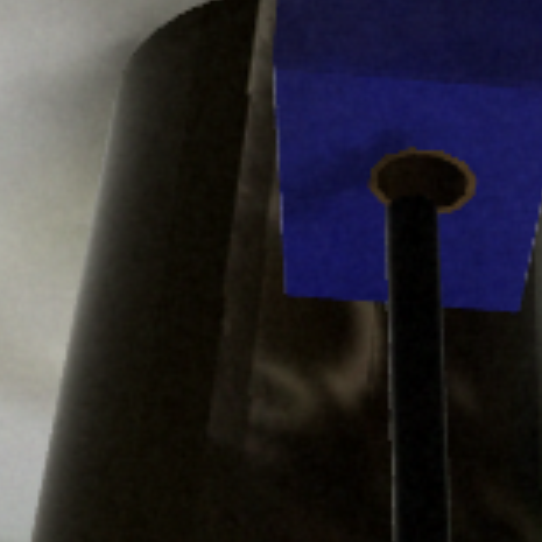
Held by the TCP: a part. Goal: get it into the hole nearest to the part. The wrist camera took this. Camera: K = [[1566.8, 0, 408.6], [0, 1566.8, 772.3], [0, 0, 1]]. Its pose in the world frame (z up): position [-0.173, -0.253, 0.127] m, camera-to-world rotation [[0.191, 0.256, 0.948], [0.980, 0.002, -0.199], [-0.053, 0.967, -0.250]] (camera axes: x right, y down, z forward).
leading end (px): (411, 212)
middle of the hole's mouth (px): (422, 183)
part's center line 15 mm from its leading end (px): (416, 375)
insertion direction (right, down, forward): [0.05, -0.97, 0.25]
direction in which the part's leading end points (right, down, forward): [-0.03, -0.94, 0.33]
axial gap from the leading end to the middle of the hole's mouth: 6.9 mm
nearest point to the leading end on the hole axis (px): (418, 255)
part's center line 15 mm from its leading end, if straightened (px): (401, 383)

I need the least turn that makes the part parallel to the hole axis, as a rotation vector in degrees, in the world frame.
[5, 4, 0]

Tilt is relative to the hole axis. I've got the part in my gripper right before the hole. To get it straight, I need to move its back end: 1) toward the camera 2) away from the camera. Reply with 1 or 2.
2

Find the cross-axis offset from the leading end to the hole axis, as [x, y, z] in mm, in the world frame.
[5.9, -0.6, 0.0]

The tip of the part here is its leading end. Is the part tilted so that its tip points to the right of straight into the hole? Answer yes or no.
no

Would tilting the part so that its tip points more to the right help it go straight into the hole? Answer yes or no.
yes

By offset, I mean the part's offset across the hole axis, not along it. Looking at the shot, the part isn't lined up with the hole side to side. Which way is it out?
Left

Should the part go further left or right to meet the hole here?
right

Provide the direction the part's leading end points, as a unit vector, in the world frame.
[0.06, -0.09, -0.99]

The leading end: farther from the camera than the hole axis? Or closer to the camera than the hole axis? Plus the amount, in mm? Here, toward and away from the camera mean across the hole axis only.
5.9 mm closer

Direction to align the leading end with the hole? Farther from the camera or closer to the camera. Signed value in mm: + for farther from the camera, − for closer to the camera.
5.9
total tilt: 6.5°
